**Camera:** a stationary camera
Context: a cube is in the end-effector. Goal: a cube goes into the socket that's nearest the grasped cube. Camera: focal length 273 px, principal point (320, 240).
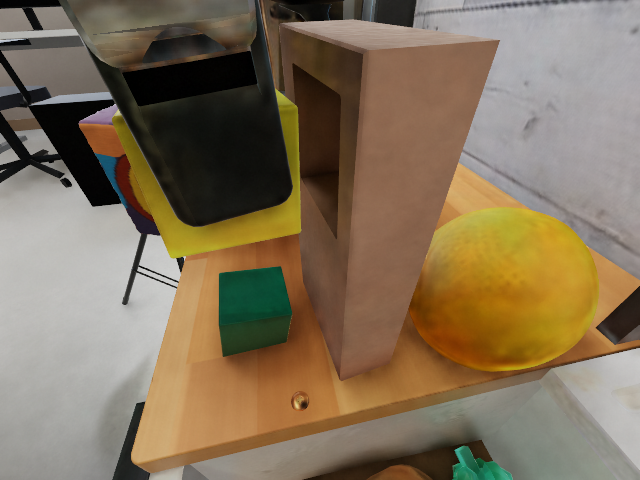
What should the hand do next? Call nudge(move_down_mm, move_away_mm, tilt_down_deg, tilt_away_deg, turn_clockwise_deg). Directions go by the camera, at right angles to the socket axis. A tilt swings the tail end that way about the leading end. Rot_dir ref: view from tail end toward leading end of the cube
nudge(0.2, -0.2, 2, 3, 2)
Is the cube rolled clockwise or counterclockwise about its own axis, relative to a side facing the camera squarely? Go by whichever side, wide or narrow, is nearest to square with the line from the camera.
Clockwise
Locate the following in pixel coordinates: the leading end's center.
(283, 154)
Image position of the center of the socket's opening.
(314, 150)
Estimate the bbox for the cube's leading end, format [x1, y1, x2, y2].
[265, 78, 302, 234]
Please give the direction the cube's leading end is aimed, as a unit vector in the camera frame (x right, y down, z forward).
[0.94, -0.20, 0.29]
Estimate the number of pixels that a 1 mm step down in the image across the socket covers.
4.1
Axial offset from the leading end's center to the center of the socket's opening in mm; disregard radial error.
8.1 mm
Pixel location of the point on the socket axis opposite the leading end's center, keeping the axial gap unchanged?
(283, 155)
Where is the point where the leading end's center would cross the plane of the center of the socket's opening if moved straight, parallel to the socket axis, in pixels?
(313, 149)
